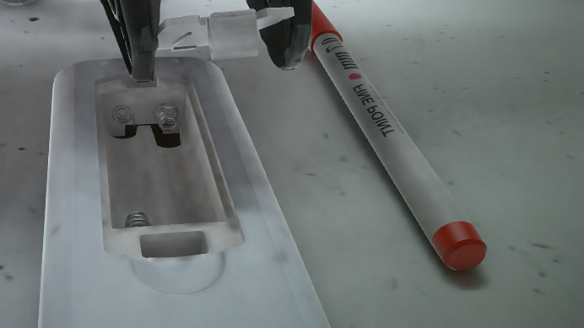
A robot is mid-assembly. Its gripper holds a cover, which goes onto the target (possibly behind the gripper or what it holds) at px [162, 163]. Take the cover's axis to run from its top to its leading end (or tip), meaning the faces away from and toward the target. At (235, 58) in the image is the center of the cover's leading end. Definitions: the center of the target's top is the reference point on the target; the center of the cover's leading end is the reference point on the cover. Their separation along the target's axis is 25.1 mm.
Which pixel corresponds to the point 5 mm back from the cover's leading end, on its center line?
(232, 32)

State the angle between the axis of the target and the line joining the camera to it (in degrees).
52.8°

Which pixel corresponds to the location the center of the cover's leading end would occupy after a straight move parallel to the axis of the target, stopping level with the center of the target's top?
(226, 164)

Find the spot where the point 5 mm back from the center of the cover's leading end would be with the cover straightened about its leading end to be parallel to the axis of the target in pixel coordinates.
(237, 34)

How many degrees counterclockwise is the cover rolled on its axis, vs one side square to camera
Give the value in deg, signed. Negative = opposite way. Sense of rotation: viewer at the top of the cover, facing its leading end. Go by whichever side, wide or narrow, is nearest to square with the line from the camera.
14.4

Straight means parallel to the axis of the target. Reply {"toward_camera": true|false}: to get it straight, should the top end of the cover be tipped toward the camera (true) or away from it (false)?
{"toward_camera": true}

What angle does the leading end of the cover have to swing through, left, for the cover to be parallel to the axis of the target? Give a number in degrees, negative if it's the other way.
8.6

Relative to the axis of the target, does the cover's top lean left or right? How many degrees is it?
Left, 8.6°
